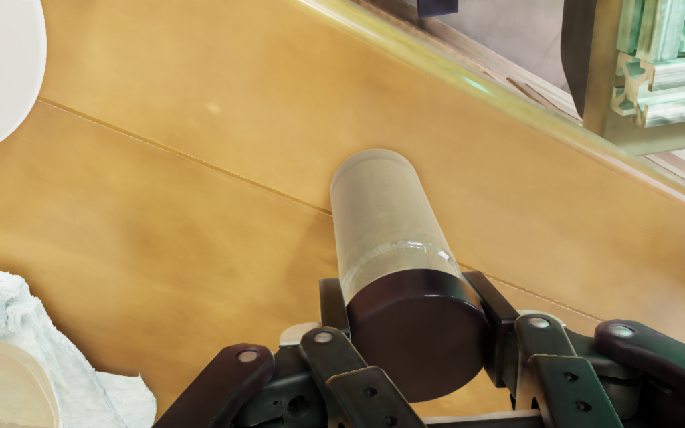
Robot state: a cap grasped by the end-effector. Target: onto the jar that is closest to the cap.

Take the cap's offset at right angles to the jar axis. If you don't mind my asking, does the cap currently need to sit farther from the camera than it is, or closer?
farther
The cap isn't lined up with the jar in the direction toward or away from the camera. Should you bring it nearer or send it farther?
Farther
